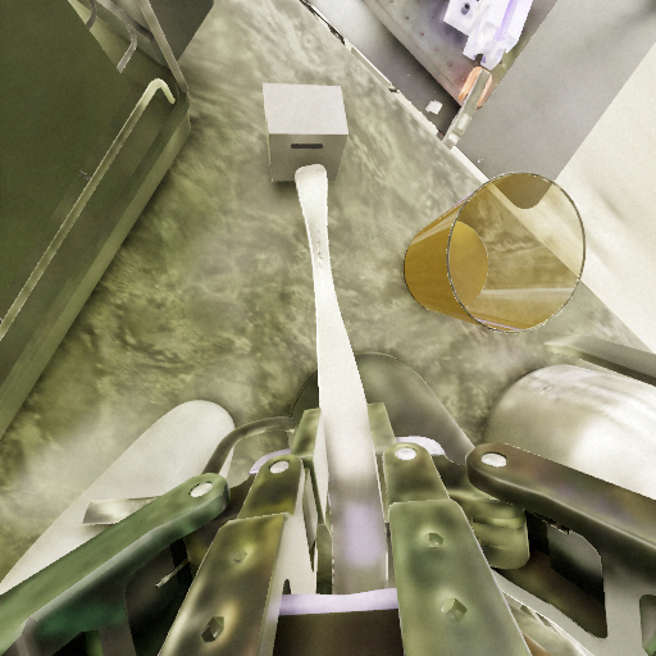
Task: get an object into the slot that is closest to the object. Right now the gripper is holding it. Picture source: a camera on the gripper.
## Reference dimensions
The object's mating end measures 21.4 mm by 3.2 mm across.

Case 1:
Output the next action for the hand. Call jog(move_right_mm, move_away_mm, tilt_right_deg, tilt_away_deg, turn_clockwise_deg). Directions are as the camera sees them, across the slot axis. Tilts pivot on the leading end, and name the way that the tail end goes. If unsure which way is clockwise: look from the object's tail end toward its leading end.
jog(0.3, -2.6, 0, 20, 14)
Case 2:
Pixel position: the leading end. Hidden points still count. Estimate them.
(309, 166)
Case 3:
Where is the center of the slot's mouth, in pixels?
(307, 146)
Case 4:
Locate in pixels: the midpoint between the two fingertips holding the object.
(347, 428)
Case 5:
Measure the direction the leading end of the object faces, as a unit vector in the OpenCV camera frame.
[-0.11, -0.87, 0.48]
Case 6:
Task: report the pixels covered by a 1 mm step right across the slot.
1.5
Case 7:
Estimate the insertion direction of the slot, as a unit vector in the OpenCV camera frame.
[-0.14, -0.98, 0.15]
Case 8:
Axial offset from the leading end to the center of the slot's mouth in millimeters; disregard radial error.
14 mm
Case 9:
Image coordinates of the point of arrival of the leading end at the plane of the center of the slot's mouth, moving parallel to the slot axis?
(307, 149)
